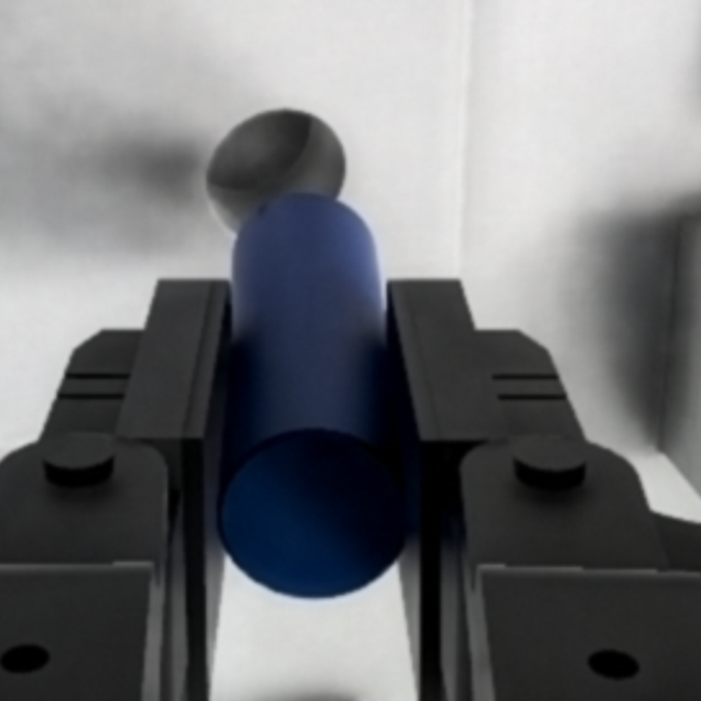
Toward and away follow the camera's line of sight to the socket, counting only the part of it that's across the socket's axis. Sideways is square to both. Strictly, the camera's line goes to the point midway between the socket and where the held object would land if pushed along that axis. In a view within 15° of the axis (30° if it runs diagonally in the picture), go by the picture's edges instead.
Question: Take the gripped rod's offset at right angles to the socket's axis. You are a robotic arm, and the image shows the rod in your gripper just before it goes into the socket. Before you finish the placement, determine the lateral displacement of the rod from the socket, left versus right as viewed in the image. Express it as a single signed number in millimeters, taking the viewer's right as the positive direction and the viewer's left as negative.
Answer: -2.1 mm

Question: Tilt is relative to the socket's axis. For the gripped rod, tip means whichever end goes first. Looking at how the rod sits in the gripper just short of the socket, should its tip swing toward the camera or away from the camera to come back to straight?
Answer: Its tip should swing 11° toward the camera.

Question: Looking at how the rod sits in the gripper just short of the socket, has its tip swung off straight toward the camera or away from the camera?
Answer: Its tip has swung 11° away from the camera.

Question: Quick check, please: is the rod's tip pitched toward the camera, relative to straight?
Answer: No

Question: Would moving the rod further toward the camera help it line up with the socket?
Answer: Yes

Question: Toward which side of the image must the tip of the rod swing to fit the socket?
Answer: Left

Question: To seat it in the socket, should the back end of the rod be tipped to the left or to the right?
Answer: right
